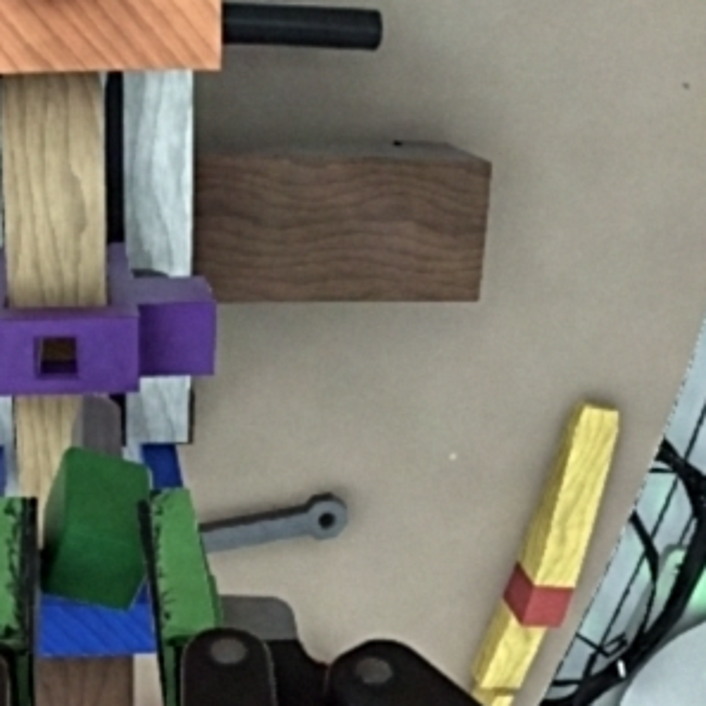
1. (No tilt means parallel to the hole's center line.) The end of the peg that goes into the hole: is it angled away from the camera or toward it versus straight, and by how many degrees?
Toward the camera, 7.2°
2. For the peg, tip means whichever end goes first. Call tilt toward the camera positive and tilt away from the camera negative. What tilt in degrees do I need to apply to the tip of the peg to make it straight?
-7.2°
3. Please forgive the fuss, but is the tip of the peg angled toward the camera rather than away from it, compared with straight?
Yes
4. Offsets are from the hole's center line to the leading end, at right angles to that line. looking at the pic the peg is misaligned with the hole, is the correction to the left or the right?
to the left
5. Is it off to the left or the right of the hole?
right
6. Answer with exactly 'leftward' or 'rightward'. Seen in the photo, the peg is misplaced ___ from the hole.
rightward
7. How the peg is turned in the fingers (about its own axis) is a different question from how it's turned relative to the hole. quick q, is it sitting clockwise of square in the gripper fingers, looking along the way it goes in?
yes
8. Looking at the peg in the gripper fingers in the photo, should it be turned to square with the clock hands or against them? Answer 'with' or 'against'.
against
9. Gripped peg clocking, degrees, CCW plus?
-18.8°
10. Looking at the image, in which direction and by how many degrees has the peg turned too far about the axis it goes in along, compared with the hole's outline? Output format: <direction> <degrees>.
clockwise 18.8
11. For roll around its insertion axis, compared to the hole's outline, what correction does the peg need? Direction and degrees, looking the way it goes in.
Counterclockwise 18.8°
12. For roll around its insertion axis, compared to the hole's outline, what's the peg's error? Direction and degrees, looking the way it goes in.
Clockwise 18.8°
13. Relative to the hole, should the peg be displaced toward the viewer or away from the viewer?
Toward the viewer
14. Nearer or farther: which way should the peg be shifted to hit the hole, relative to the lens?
Nearer
